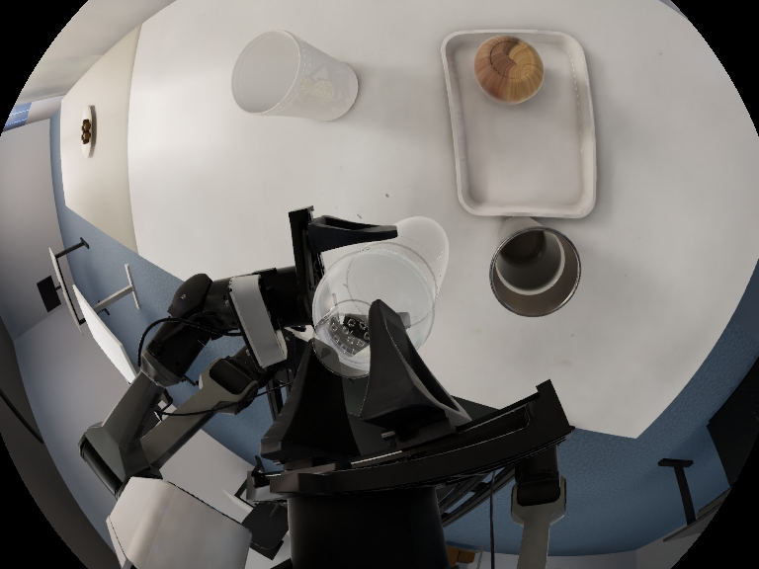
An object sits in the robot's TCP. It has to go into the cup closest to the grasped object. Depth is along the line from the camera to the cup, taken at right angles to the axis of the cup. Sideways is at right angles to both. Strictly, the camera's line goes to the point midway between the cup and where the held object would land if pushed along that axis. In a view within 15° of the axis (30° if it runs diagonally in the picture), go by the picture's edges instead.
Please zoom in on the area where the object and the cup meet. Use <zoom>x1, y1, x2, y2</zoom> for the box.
<zoom>250, 170, 460, 380</zoom>
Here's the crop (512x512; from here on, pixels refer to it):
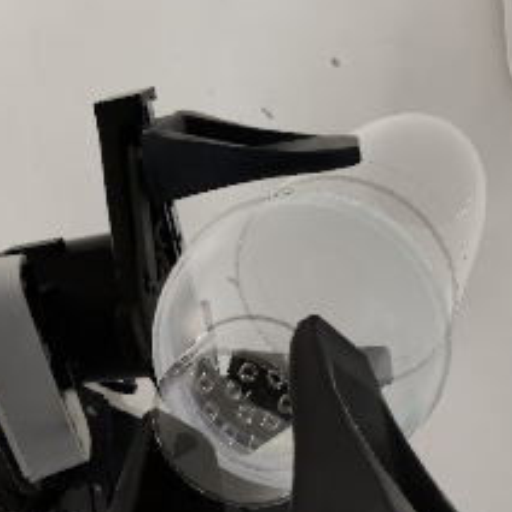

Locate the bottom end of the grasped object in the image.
(317, 318)

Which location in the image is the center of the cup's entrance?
(341, 287)

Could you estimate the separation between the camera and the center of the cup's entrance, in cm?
25.1 cm

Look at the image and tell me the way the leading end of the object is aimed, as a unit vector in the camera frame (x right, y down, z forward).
[0.24, -0.27, 0.93]

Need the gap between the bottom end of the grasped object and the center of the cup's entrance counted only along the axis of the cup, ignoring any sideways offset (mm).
37.1

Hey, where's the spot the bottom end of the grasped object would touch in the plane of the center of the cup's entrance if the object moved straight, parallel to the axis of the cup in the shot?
(351, 270)

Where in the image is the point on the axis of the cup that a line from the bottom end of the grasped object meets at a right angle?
(306, 337)

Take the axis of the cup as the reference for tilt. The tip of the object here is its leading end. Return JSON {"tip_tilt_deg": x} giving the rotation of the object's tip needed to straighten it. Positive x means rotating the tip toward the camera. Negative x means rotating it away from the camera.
{"tip_tilt_deg": 11}

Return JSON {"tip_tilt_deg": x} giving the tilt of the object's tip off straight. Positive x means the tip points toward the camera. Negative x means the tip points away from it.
{"tip_tilt_deg": -11}

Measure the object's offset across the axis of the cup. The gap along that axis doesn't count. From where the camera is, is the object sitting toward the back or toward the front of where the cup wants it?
front
